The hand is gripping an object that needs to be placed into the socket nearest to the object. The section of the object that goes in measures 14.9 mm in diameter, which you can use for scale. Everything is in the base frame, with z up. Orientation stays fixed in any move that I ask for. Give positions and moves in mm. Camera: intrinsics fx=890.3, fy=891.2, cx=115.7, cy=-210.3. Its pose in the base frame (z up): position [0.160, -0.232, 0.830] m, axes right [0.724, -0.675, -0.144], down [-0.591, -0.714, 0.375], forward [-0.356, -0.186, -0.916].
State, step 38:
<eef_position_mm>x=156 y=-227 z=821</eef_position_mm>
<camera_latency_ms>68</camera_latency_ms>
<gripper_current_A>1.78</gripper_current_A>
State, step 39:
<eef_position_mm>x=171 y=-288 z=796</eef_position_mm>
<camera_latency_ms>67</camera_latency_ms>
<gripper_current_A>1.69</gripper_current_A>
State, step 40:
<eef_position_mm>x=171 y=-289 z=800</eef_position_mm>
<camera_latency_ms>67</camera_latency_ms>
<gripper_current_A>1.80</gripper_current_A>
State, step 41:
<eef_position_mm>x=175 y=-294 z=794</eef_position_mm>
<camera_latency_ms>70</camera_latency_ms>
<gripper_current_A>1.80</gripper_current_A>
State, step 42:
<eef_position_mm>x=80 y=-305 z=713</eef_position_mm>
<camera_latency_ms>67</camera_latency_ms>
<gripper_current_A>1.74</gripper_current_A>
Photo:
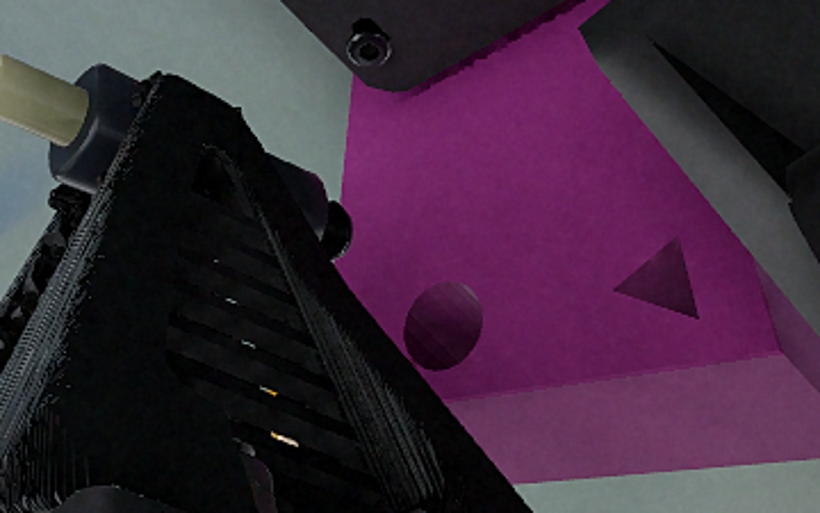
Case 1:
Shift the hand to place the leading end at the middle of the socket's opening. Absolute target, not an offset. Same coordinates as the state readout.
x=81 y=-333 z=711
